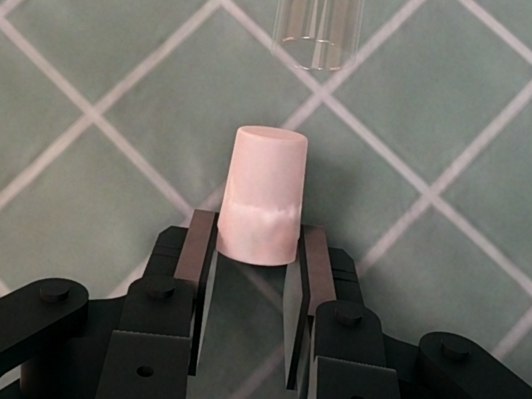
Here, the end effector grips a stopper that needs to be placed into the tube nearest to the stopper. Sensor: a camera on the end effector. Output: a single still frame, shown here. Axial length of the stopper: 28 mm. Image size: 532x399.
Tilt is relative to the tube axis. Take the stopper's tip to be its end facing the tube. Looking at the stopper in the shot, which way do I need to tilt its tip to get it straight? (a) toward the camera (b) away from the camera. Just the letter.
b
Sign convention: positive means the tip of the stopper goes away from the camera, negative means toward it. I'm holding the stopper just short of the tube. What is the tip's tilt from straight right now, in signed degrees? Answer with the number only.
-24
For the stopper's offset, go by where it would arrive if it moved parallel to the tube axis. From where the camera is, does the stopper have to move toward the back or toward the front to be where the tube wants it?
back
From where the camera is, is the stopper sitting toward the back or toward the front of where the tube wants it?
front
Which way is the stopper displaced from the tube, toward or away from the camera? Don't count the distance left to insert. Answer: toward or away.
toward
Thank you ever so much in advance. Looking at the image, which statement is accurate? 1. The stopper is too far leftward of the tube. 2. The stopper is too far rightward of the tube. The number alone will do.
1
